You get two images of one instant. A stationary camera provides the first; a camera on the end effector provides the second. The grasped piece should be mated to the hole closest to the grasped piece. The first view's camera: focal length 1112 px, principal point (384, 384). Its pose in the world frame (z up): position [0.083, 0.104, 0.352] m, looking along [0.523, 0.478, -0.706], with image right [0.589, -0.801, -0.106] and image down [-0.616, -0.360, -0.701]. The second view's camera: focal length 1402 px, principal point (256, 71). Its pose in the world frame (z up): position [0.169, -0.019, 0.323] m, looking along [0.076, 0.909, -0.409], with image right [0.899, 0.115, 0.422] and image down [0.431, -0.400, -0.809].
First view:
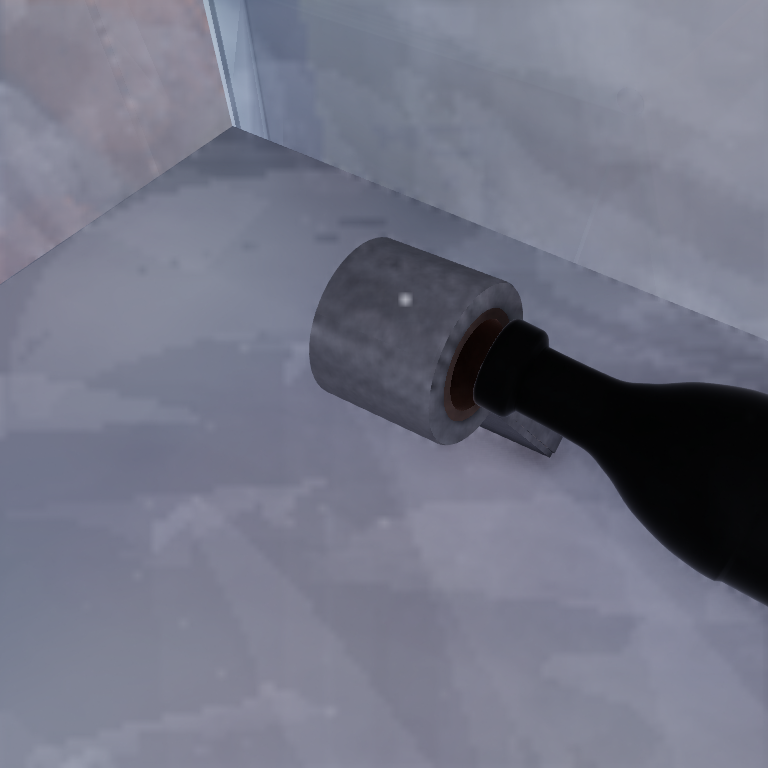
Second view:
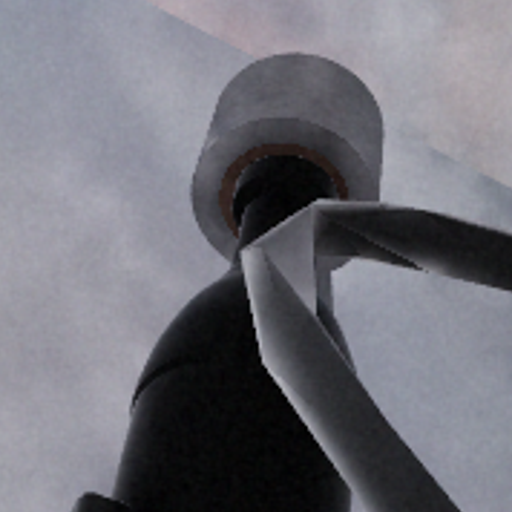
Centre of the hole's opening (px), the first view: (477, 365)
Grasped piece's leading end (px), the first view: (493, 359)
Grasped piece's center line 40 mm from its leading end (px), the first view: (702, 466)
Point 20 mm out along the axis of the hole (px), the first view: (574, 405)
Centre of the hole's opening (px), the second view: (284, 201)
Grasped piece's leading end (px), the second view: (287, 190)
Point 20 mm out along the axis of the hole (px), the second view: (271, 263)
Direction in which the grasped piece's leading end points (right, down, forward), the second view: [0.14, -0.59, 0.80]
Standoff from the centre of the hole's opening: 4.2 mm
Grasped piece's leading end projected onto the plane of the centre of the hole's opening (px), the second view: (289, 178)
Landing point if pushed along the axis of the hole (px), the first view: (473, 351)
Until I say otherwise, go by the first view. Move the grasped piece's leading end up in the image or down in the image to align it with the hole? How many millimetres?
Down, 2.0 mm
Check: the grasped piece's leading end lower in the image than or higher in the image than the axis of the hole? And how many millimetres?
Higher, 2.0 mm
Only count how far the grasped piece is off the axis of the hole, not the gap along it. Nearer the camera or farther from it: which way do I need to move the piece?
Farther from it.
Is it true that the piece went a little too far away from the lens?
No
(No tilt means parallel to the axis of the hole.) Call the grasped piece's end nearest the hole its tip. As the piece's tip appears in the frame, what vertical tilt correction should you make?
Tip tilted down
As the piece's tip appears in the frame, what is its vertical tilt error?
Tip tilted up
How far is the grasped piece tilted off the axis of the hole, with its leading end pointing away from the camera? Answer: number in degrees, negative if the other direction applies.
-12
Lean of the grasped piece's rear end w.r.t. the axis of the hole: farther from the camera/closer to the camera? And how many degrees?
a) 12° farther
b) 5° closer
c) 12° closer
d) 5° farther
a
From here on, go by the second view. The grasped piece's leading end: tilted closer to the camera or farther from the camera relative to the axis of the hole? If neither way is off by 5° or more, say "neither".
Closer
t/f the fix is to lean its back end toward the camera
true
